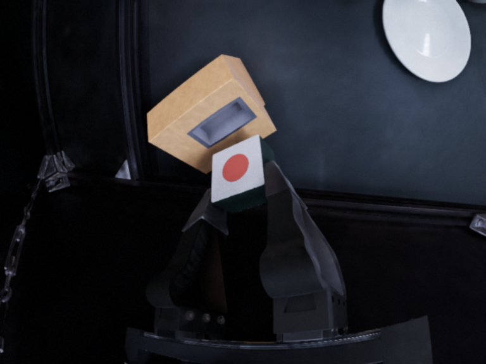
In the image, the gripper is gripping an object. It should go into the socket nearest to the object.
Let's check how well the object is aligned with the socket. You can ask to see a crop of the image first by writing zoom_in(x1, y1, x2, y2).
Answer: zoom_in(140, 70, 290, 220)
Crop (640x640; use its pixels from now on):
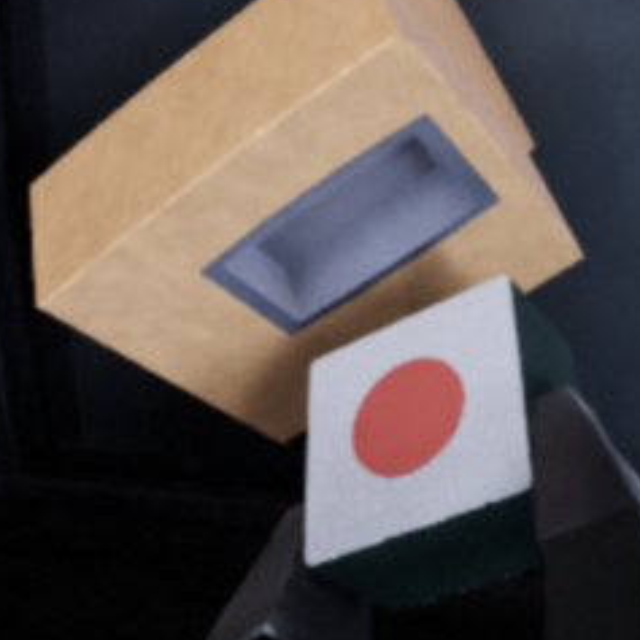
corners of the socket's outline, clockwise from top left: (219,264), (412,129), (481,206), (302,323)
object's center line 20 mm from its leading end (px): (447,460)
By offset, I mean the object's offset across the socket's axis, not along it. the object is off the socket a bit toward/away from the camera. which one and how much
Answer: away, 12.0 mm
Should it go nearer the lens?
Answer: Yes
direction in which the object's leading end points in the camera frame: [-0.05, -0.85, 0.52]
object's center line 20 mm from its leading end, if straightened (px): (480,456)
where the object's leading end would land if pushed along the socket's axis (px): (406,266)
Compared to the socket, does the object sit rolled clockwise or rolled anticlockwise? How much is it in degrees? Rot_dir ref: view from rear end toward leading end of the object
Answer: 1.6° anticlockwise
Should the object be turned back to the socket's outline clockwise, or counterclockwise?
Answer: clockwise
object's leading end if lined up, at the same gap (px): (383,322)
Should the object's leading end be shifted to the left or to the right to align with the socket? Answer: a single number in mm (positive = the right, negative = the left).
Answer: -6.4
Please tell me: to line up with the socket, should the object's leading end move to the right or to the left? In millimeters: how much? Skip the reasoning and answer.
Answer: 6.4 mm left
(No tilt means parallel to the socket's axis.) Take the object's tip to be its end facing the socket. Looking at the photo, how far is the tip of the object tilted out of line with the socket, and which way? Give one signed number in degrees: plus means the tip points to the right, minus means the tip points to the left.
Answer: 13.7°
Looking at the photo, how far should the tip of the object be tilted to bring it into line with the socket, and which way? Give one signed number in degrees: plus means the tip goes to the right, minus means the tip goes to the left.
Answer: -13.7°
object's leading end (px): (440,352)
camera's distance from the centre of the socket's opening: 16.2 cm
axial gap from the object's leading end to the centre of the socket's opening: 19.0 mm
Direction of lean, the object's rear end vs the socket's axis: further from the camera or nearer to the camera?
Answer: nearer
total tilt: 14.2°
